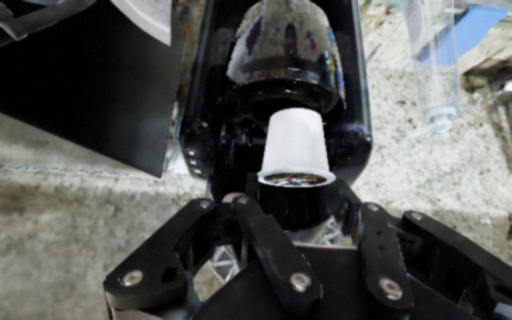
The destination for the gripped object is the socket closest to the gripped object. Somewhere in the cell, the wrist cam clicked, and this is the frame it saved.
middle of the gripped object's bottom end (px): (295, 120)
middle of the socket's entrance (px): (279, 112)
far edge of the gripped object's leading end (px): (294, 130)
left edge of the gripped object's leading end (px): (269, 120)
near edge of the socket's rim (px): (279, 97)
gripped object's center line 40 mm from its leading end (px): (294, 175)
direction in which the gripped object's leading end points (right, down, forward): [0.05, -0.96, 0.27]
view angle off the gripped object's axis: 65.0°
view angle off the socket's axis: 64.9°
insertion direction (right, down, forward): [0.06, -0.97, 0.24]
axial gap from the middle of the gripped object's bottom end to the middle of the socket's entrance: 9.9 mm
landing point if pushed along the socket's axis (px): (295, 107)
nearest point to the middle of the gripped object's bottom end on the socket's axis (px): (279, 125)
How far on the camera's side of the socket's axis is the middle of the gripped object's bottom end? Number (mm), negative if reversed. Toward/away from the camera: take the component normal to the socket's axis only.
9.3
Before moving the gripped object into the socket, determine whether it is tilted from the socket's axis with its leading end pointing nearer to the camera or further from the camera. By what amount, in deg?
further, 1.6°
